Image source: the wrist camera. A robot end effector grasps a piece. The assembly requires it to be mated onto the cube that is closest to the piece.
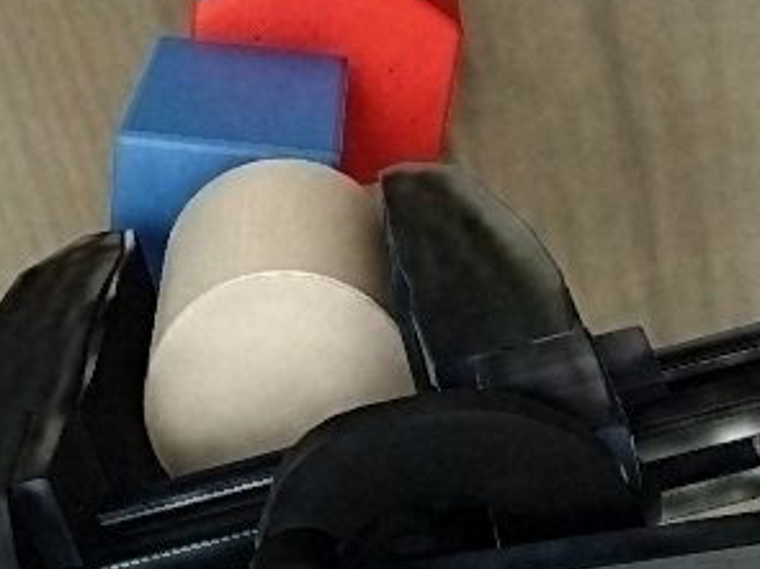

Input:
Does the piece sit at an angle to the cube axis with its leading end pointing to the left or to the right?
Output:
left

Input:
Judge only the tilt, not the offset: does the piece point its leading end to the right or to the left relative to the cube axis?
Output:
left

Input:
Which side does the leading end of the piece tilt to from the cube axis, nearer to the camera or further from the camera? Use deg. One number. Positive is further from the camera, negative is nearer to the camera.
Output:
+8

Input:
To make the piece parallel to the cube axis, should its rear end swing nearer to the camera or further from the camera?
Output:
further

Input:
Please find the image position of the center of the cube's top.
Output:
(217, 248)

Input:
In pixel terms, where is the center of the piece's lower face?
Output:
(280, 267)

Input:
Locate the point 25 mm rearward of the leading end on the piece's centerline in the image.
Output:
(279, 381)

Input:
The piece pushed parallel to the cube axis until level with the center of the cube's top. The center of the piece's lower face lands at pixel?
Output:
(283, 252)
